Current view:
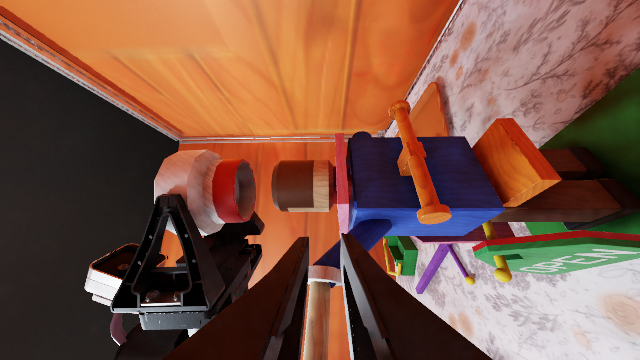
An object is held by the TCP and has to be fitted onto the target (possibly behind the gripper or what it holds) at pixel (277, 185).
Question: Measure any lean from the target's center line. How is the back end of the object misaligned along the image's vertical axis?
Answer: Tilted down
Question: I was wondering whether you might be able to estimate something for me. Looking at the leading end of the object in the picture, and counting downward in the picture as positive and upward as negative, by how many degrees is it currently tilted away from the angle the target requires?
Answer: -3°
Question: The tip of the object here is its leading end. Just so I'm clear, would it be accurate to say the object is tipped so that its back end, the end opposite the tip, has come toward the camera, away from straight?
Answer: Yes
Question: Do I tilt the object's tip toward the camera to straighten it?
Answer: Yes.
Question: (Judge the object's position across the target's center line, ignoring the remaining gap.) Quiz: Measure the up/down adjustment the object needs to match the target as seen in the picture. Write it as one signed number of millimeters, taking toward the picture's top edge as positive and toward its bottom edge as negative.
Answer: +3.9 mm
